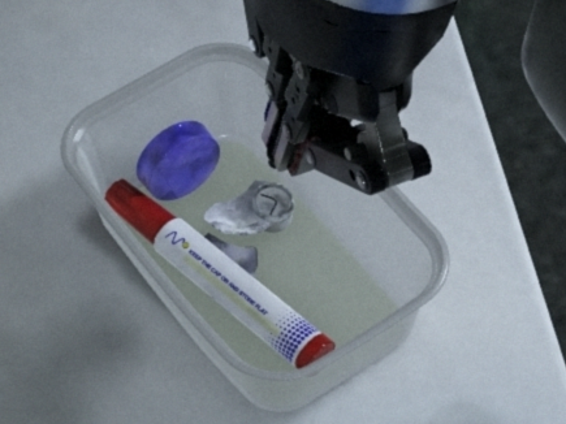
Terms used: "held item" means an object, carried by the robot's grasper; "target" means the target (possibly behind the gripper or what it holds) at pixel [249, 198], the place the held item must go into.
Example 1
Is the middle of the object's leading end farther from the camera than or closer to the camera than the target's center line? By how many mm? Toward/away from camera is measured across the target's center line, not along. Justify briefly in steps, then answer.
Leading end at (274, 163), target at (249, 198)
Gap along the axis ≈ 23.5 mm
Pushed straight in, it lands at (275, 197)
Its miss has a component of 0.5 px farther from the camera
Scale that way ≈ 1.85 px/mm
Offset = 0.5 / 1.85 = 0.3 mm
=> Farther, 0.3 mm
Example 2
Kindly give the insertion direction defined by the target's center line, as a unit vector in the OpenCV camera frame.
[0.04, 0.54, 0.84]
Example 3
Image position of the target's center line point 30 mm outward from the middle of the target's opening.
(246, 155)
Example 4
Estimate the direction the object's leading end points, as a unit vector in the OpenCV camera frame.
[-0.18, 0.42, 0.89]
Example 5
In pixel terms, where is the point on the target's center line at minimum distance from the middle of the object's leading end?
(247, 165)
